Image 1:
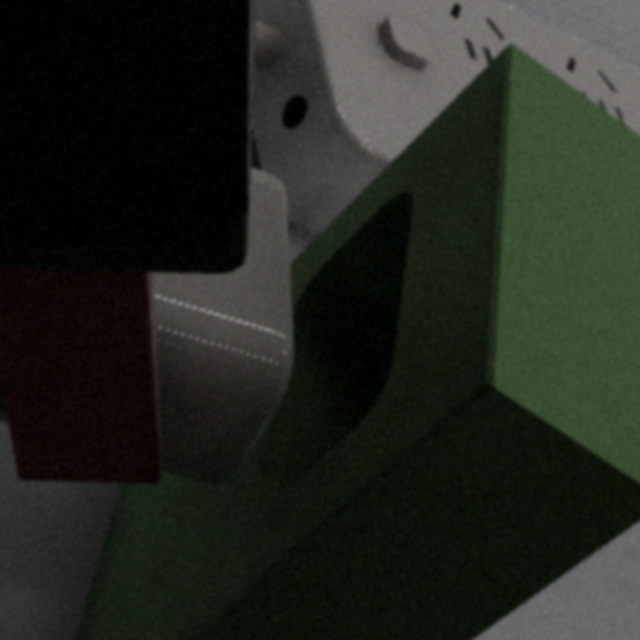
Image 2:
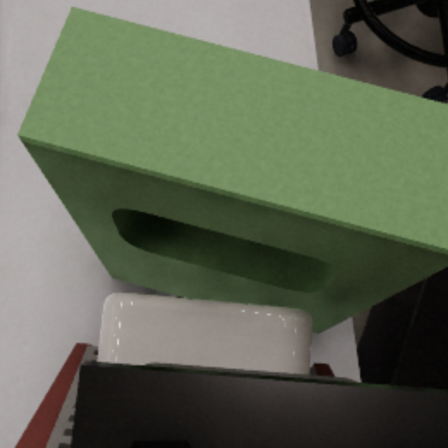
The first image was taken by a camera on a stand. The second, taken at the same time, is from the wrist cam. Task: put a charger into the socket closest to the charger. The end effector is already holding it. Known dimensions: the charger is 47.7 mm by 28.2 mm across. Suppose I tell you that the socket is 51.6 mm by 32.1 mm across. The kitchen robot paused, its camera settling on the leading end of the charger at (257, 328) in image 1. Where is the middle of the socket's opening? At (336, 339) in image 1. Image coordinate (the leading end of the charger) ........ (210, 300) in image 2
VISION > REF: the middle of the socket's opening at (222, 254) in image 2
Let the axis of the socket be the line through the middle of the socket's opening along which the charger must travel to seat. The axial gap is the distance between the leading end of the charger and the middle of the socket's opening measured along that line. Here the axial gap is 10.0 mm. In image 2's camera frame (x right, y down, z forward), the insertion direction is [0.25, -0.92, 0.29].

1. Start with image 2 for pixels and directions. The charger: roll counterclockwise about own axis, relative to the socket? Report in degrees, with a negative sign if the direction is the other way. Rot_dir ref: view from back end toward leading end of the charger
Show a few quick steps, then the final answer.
Across its leading end, its midline runs from (113, 291) to (307, 309)
Matched to the socket, that would run from (112, 291) to (307, 309)
So it's rolled about 2° counterclockwise
So: 2

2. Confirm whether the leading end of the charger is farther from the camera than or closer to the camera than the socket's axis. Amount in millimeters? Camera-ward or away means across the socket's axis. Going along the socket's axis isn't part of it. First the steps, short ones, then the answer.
Image 2: leading end at (210, 300), socket at (222, 254)
Image 1: leading end at (257, 328), socket at (336, 339)
Let g be the gap along the axis, d the offset away from image 2's camera, and s the offset to the right in image 2
s ≈ 0.1 mm
In image 2 it looks 11.3 mm out along the axis: 0.96 g + 0.27 d = 11.3
In image 1 it looks 5.0 mm across the axis (down is positive): 0.78 d + 0.62 s = 5.0
Solving: g = 10.0 mm, d = 6.3 mm
So: 6.3 mm farther

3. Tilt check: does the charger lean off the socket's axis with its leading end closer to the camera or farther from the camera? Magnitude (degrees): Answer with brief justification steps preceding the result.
If it were straight, the charger would be seen about 80° from end-on
It's seen about 90° from end-on
Its back end leans 90 - 80 = 10° farther from the camera, so its leading end points closer to the camera
So: 10 degrees closer

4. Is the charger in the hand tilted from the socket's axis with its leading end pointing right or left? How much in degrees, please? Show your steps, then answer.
Leading end at (210, 300)
10 mm back along its center line: (206, 342)
If it were straight, that would be at (199, 341)
The difference has a component of 7.4 px right
At about 4.25 px/mm, that's 7.4 / 4.25 = 1.7 mm
Its back end leans asin(1.7 / 10) = 10° that way, so its leading end points left
So: 10 degrees left
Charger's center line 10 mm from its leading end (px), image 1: (195, 309)
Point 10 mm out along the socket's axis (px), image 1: (281, 304)
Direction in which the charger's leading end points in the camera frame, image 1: [0.92, 0.30, 0.27]
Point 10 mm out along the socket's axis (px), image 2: (211, 295)
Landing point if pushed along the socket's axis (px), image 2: (220, 261)
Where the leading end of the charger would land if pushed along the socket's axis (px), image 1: (311, 363)

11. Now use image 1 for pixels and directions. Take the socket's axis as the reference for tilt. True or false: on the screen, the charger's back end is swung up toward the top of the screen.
False

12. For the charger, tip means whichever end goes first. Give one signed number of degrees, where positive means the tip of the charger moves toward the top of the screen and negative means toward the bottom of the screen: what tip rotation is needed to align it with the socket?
-15
